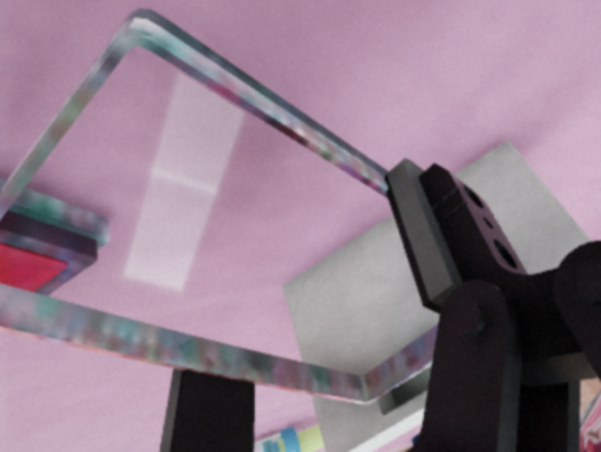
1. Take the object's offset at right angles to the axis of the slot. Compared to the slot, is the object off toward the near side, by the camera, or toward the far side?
Toward the far side, 3.2 mm.
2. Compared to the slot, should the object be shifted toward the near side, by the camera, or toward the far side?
Toward the near side, 3.2 mm.
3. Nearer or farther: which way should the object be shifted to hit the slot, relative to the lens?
Nearer
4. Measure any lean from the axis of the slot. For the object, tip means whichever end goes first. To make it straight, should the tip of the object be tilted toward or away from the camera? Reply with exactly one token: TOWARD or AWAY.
AWAY
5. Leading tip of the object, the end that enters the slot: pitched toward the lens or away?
Toward the lens
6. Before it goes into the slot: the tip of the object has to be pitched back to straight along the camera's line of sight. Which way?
Away from the lens
